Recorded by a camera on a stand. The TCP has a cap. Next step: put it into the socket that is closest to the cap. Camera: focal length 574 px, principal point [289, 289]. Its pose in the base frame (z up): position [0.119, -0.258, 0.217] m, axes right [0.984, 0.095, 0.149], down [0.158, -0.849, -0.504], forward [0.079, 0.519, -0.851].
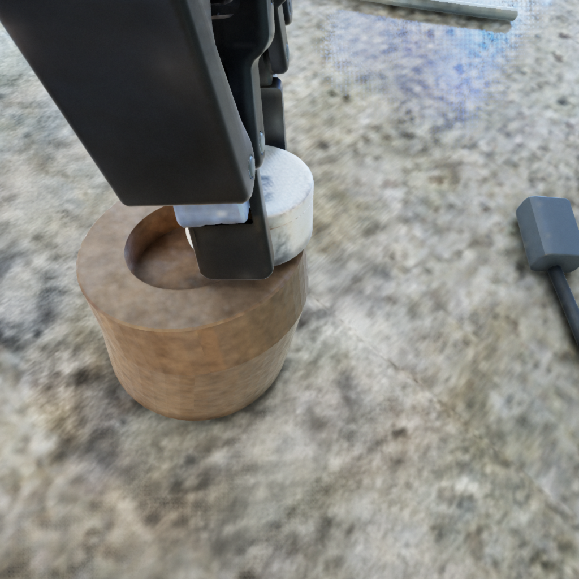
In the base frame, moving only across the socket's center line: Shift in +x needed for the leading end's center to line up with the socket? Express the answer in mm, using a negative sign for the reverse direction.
-19
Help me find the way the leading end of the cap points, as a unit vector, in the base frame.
[0.14, -0.22, -0.97]
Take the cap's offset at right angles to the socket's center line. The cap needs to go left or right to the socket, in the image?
Left
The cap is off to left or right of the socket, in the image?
Right
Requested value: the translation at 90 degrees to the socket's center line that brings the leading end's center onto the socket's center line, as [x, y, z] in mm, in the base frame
[-18.8, -4.3, -3.9]
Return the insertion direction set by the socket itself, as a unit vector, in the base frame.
[0.24, -0.18, -0.95]
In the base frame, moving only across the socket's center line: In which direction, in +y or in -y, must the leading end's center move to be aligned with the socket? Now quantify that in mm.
-y, 4 mm
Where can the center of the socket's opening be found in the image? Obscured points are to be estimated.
[190, 240]
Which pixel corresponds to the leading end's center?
[249, 226]
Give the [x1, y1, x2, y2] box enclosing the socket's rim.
[124, 198, 256, 289]
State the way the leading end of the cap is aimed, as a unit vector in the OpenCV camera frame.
[-0.03, 0.69, 0.72]
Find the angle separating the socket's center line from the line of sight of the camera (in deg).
49°
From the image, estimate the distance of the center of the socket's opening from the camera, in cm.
19.1 cm
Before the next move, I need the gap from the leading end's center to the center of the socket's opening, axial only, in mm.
3 mm
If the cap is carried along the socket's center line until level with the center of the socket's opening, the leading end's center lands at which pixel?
[250, 232]
